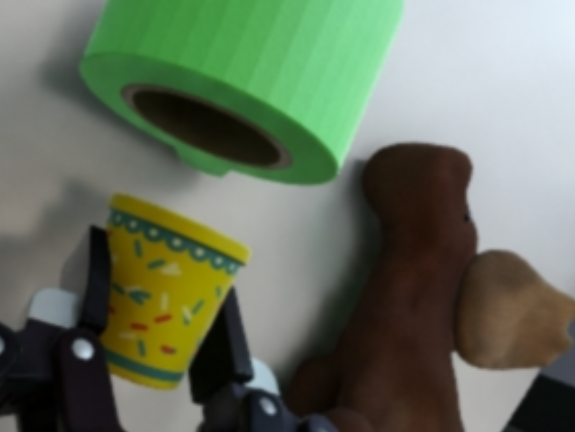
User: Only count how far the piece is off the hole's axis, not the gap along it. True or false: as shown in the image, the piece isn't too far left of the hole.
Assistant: True
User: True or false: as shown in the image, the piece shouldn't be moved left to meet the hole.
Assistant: False
